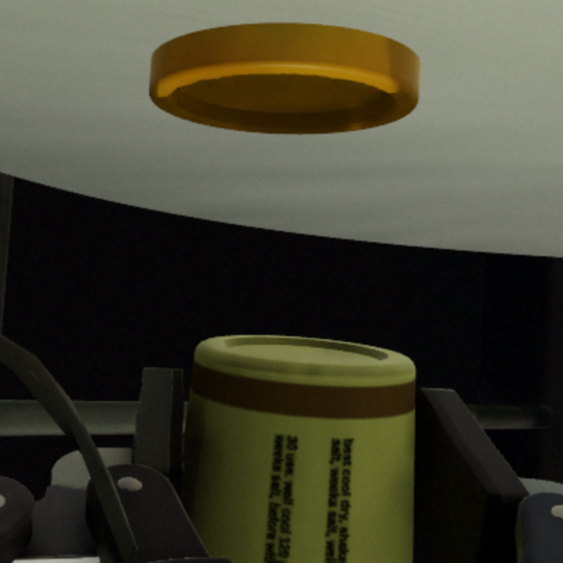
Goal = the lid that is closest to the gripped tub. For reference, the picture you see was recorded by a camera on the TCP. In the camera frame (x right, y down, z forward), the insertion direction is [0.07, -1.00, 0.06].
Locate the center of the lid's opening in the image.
[280, 104]
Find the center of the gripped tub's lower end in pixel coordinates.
[303, 348]
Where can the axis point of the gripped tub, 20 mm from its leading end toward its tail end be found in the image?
[296, 461]
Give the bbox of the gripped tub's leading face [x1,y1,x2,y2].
[196, 333, 415, 366]
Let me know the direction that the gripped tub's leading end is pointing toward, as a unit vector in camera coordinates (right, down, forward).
[0.05, -1.00, -0.07]
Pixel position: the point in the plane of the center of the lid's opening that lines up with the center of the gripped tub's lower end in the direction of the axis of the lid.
[319, 88]
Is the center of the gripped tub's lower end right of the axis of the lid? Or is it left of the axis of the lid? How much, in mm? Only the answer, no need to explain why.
6.8 mm right
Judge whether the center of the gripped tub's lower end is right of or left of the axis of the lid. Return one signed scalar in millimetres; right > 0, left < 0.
6.8
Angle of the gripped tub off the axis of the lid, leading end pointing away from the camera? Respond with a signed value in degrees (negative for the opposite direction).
-7
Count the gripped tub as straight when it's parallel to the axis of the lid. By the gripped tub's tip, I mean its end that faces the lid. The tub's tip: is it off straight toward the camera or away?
Toward, by 7°.
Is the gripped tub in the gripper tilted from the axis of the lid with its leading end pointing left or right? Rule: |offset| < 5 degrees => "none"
none
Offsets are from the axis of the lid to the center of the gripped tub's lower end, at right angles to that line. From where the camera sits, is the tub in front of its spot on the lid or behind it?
in front
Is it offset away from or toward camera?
Toward
